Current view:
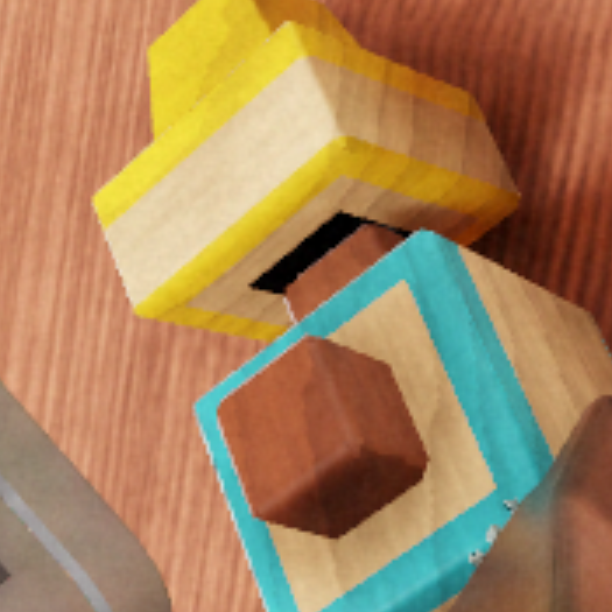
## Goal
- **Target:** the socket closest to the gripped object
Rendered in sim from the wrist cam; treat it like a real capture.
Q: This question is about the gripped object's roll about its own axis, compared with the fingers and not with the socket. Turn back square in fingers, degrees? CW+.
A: -6°
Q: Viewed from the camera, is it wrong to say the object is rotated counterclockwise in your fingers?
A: Yes
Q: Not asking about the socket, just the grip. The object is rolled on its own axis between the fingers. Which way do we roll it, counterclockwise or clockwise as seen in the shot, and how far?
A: Counterclockwise, 6°
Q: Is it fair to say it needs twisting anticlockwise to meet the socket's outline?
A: Yes
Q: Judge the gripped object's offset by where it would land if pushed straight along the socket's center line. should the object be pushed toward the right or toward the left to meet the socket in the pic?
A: toward the left
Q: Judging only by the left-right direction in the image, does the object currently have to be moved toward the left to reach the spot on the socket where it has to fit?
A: Yes
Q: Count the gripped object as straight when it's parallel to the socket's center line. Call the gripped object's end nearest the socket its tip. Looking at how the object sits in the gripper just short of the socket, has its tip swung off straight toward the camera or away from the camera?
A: Its tip has swung 5° away from the camera.
